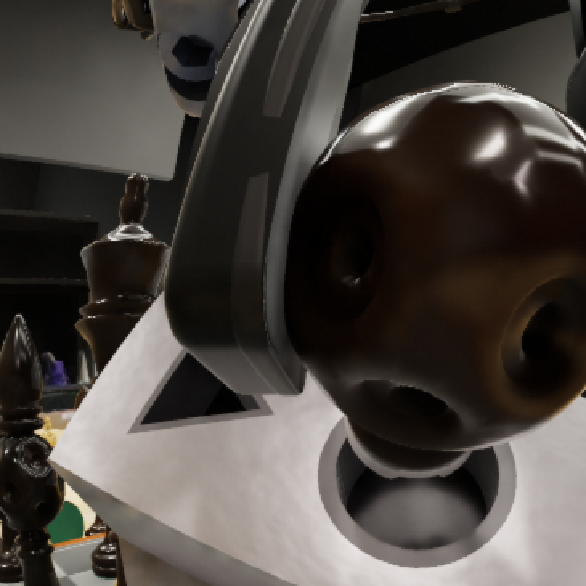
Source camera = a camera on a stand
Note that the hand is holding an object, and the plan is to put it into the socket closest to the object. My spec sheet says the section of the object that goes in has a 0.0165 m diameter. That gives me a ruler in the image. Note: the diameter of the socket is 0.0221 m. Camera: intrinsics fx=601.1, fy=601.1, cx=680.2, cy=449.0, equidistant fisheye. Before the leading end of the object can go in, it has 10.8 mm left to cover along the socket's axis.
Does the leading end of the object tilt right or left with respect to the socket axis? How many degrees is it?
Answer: left, 6 degrees

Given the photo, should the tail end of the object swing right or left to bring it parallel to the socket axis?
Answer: left

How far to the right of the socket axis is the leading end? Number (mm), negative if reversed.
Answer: -0.9

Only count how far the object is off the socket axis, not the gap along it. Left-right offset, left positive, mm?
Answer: 0.9 mm

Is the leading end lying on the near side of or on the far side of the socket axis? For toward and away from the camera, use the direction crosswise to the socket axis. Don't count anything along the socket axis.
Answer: far side

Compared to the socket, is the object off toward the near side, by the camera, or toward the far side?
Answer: Toward the far side, 1.5 mm.

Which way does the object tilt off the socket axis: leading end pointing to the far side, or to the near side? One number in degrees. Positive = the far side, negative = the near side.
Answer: 10
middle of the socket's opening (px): (417, 470)
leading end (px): (412, 416)
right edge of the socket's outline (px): (499, 472)
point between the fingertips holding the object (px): (456, 362)
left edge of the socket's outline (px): (335, 468)
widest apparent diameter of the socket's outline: 164 px
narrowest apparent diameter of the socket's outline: 149 px
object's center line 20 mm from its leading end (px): (438, 333)
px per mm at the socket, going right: 7.4
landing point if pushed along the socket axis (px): (411, 460)
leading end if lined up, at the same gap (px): (419, 427)
